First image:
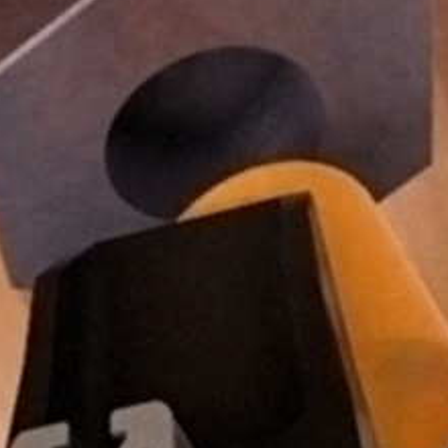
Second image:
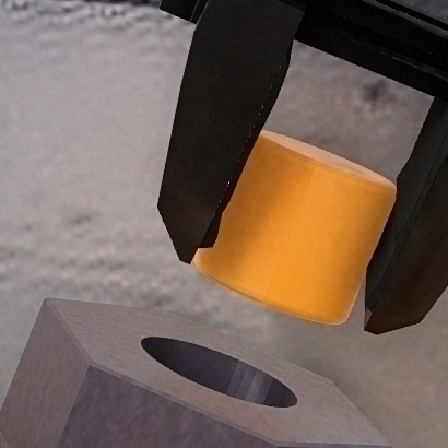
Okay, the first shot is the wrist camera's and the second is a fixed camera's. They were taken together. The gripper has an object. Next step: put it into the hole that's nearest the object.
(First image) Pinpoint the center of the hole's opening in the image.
(218, 137)
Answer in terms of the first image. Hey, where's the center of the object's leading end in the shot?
(265, 247)
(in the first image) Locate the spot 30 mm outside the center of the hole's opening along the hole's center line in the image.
(303, 342)
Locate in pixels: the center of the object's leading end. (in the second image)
(268, 294)
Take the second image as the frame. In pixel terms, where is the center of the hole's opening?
(219, 371)
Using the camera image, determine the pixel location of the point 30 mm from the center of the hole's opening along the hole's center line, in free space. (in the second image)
(285, 207)
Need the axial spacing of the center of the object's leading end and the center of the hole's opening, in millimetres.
15.2
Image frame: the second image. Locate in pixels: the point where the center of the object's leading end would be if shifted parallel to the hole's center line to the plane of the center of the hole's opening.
(235, 377)
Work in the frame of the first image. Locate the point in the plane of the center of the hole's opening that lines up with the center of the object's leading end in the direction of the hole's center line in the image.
(226, 152)
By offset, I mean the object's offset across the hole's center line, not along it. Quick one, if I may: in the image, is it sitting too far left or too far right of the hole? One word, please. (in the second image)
right
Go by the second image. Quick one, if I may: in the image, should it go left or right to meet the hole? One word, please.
left
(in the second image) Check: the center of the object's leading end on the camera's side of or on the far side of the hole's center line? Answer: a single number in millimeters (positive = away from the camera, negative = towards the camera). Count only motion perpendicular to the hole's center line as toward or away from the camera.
0.3
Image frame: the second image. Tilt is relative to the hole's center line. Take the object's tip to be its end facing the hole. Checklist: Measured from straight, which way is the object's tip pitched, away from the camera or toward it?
The tip is pitched 3° toward the camera.
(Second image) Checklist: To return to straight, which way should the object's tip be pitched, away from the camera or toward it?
The tip should be pitched 3° away from the camera.
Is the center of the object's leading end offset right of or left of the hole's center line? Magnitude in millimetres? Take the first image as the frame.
0.1 mm right
